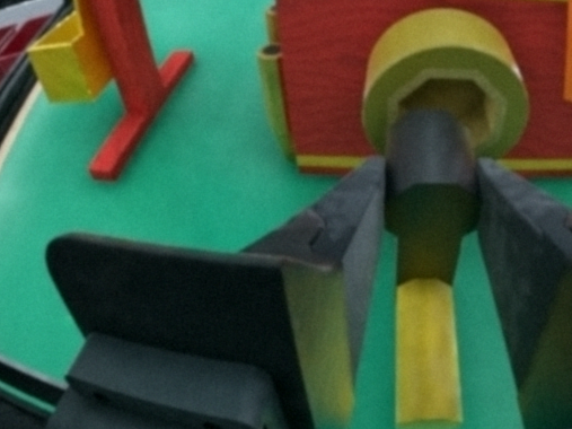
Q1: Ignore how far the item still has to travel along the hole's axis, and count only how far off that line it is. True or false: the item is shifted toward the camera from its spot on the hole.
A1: False
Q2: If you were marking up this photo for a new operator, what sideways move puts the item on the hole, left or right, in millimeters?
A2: Right, 6.1 mm
